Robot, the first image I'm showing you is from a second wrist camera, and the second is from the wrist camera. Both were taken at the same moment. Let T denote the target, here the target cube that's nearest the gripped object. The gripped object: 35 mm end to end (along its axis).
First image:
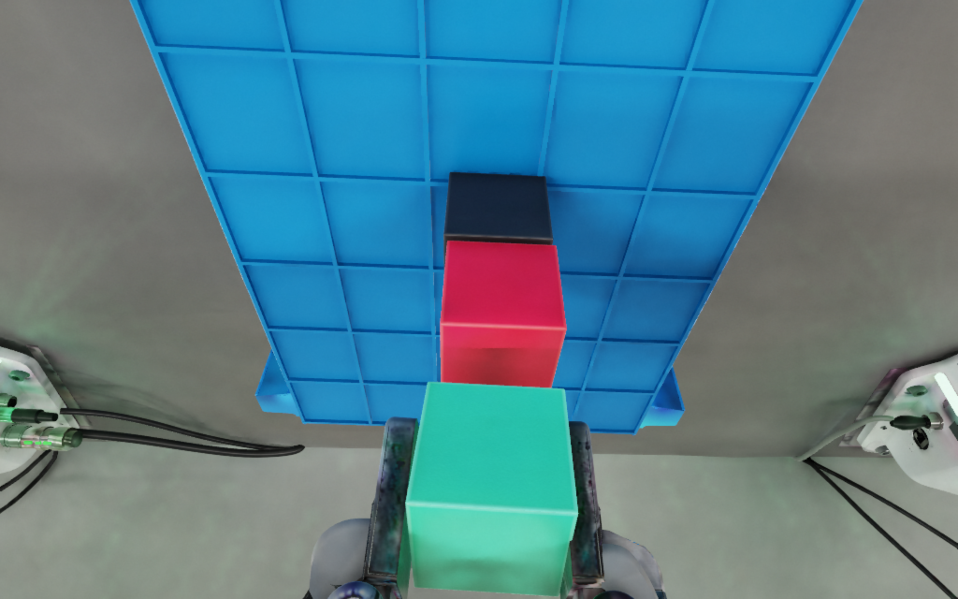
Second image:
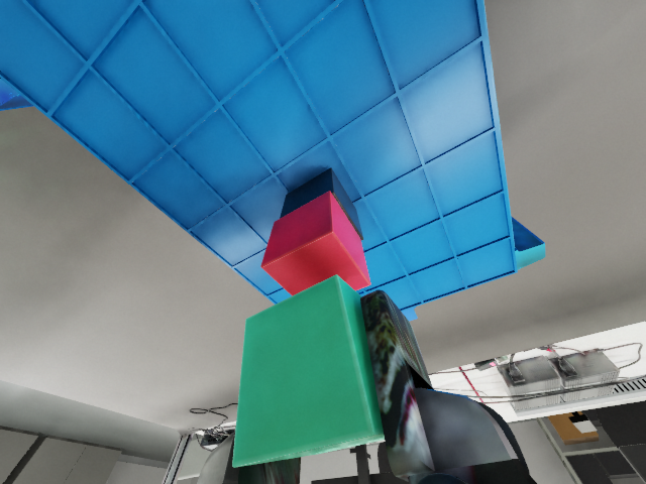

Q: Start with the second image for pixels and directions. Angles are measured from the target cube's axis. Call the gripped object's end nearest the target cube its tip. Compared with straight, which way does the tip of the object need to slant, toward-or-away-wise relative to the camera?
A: Away from the camera
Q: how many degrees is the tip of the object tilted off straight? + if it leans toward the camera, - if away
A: +8°
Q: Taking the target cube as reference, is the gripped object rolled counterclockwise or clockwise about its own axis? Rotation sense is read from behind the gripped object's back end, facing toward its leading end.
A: Counterclockwise
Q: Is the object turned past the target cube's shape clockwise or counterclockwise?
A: counterclockwise
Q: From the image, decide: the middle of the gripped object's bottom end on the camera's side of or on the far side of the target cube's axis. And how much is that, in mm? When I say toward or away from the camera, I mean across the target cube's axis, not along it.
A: Camera's side, 2.2 mm
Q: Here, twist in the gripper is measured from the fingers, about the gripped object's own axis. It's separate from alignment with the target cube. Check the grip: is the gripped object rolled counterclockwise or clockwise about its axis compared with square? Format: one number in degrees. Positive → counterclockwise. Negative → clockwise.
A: -1
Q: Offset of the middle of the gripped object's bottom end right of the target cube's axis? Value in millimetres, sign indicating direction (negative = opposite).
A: +0.6
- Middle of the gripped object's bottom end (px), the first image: (493,429)
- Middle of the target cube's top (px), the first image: (499,364)
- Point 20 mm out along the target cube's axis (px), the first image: (499,424)
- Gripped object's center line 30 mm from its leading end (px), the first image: (489,533)
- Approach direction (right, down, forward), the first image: [0.02, -0.73, 0.68]
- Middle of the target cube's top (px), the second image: (317,276)
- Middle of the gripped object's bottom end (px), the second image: (318,315)
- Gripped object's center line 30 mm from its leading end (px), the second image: (334,422)
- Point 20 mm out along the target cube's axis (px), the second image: (317,316)
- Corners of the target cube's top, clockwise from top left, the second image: (259,267), (332,230), (372,285), (306,310)
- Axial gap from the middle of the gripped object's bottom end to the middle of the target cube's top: 20.9 mm
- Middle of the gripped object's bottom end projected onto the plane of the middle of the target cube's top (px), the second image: (319,273)
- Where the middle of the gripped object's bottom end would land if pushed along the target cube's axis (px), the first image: (493,366)
